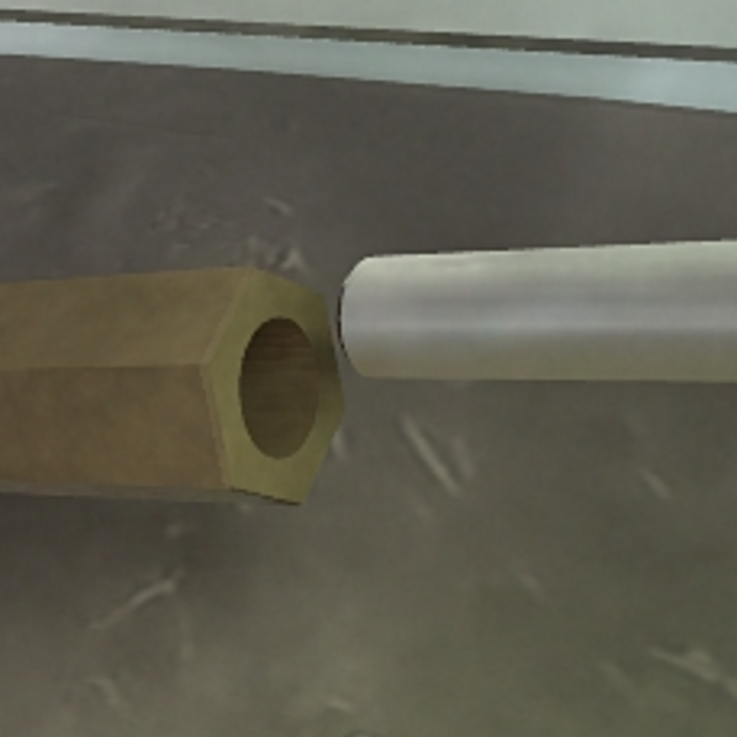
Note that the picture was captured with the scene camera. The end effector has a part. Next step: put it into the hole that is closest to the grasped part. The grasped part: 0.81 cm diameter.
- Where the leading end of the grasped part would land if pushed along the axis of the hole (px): (278, 321)
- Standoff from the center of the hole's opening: 0.0064 m
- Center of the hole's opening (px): (280, 388)
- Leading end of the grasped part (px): (362, 317)
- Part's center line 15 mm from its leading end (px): (593, 313)
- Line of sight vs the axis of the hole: 58.0°
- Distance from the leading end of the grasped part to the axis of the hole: 0.0046 m
